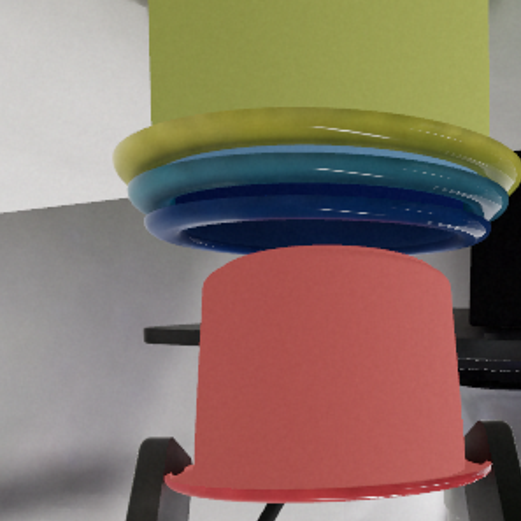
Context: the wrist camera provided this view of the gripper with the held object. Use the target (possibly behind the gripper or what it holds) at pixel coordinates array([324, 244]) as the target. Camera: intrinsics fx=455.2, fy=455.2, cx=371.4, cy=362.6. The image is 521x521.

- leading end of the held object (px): (329, 284)
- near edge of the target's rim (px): (323, 220)
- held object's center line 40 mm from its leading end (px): (332, 457)
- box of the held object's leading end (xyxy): [208, 241, 444, 310]
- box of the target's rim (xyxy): [179, 220, 462, 257]
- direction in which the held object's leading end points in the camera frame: [-0.03, -0.99, 0.11]
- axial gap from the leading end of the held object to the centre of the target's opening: 9 mm
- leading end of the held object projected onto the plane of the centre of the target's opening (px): (328, 244)
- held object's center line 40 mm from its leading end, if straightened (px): (331, 448)

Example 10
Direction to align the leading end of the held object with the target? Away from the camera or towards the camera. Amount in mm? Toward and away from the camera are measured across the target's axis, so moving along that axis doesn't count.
Can't tell exactly from this view: probably between 5 mm towards and 10 mm away. I'd look again from closer, or from another side.

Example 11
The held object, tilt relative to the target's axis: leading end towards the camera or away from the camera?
away

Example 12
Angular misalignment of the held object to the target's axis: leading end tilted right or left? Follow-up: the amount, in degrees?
0°
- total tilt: 14°
